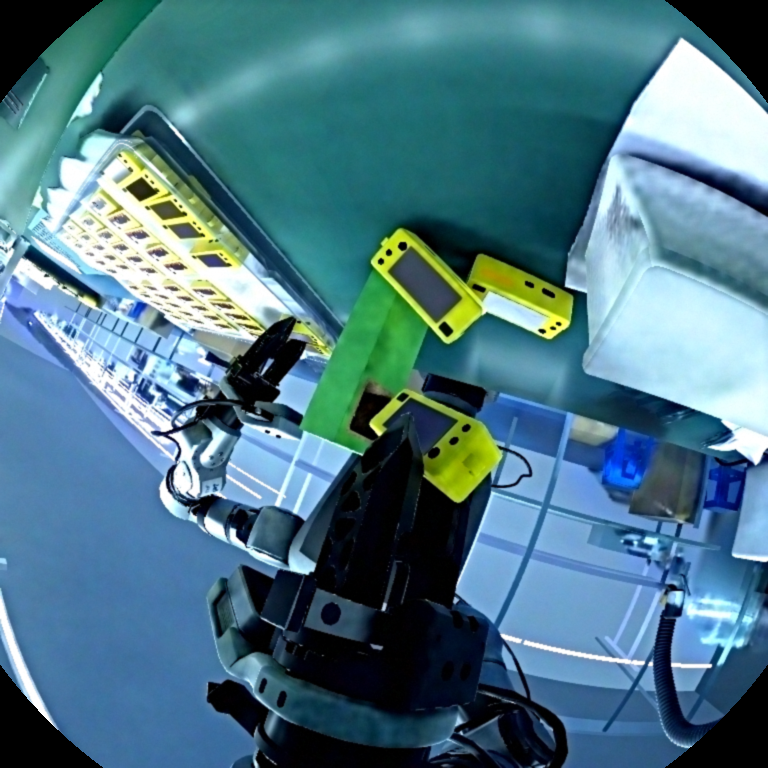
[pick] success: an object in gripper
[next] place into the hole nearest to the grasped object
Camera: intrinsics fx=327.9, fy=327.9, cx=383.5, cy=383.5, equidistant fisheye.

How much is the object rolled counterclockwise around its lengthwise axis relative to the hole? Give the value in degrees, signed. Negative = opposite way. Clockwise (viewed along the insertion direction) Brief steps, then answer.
Across its leading end, its midline runs from [378, 435] to [414, 400]
Matched to the hole, that would run from [384, 439] to [409, 396]
So it's rolled about 18° clockwise
=> -18
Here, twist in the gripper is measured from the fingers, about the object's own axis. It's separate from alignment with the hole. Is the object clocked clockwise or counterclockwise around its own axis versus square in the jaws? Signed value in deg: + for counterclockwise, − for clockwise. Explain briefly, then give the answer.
Across its leading end, its midline runs from [378, 435] to [414, 400]
Square in the fingers, that would run from [380, 436] to [413, 399]
So it's rolled about 5° clockwise
=> -5
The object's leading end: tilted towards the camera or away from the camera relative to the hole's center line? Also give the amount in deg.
19° away
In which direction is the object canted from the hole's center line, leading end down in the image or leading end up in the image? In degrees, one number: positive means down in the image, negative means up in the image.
-10
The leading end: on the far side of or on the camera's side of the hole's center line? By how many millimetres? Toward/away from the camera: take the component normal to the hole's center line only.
4.8 mm to the camera's side
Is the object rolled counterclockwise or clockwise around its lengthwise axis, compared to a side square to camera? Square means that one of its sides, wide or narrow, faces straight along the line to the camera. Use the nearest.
clockwise
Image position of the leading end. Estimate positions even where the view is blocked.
[396, 418]
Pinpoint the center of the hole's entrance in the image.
[371, 412]
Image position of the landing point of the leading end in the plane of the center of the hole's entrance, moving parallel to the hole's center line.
[365, 410]
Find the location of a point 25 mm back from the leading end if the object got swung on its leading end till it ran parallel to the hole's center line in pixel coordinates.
[437, 427]
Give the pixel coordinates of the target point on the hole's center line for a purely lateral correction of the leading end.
[402, 419]
